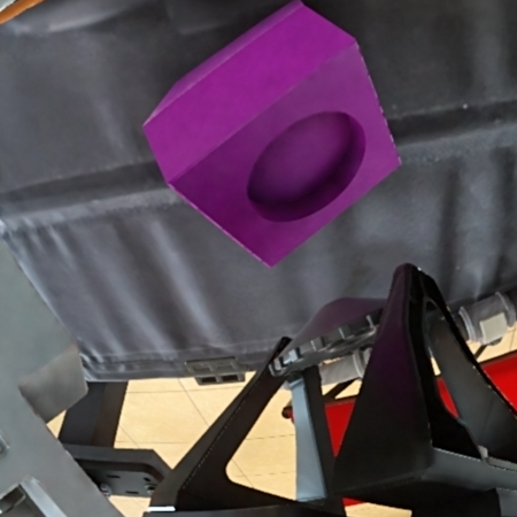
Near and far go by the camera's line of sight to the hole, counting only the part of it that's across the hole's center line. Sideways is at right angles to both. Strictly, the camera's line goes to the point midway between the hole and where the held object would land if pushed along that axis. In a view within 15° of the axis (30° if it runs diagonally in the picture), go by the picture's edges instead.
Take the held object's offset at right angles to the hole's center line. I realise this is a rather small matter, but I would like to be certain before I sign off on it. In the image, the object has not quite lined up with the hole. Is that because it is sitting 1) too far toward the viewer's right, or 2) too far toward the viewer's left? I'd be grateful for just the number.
2

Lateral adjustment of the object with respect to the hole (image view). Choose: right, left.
Right

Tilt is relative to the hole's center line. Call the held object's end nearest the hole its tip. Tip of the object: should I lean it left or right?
Left.

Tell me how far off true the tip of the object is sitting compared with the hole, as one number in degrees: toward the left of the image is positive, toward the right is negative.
-13°

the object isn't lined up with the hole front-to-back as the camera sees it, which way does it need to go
forward, toward the camera

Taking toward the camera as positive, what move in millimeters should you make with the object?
25 mm

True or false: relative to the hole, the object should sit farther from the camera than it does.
False

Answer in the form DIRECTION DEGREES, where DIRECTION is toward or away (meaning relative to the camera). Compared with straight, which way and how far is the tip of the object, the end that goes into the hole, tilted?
toward 10

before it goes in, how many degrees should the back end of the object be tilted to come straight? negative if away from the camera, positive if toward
+10°

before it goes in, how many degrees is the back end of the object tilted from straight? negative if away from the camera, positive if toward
-10°
